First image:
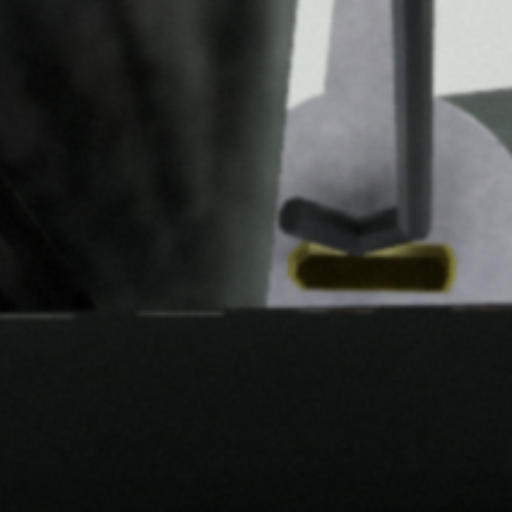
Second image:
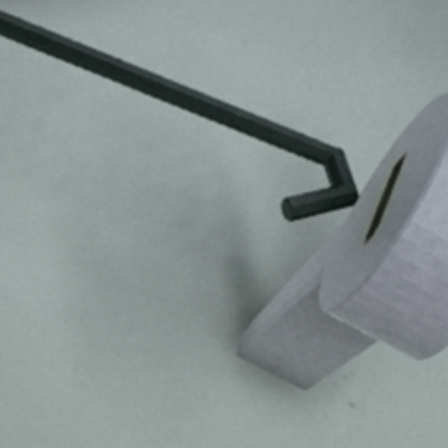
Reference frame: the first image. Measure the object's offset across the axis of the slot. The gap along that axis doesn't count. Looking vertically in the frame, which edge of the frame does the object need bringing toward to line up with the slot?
The bottom edge
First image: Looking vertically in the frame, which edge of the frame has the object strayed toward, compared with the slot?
The top edge
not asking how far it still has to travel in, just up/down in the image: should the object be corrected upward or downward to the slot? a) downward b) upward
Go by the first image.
a
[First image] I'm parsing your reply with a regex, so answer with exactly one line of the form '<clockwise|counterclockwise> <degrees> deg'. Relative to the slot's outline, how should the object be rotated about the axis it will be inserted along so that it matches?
clockwise 3 deg
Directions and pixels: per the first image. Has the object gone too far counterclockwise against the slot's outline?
Yes
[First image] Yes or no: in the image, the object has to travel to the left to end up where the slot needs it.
No
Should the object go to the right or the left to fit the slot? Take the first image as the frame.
It should go to the right.
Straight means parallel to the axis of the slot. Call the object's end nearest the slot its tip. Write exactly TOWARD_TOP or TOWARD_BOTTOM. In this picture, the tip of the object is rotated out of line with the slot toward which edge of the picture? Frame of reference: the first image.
TOWARD_BOTTOM
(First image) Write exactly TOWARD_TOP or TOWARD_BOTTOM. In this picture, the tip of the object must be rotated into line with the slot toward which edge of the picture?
TOWARD_TOP
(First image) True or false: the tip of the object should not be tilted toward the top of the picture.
False
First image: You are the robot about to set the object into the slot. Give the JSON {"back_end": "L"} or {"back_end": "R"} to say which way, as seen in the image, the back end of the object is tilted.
{"back_end": "L"}
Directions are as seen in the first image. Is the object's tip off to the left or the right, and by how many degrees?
The right, 3°
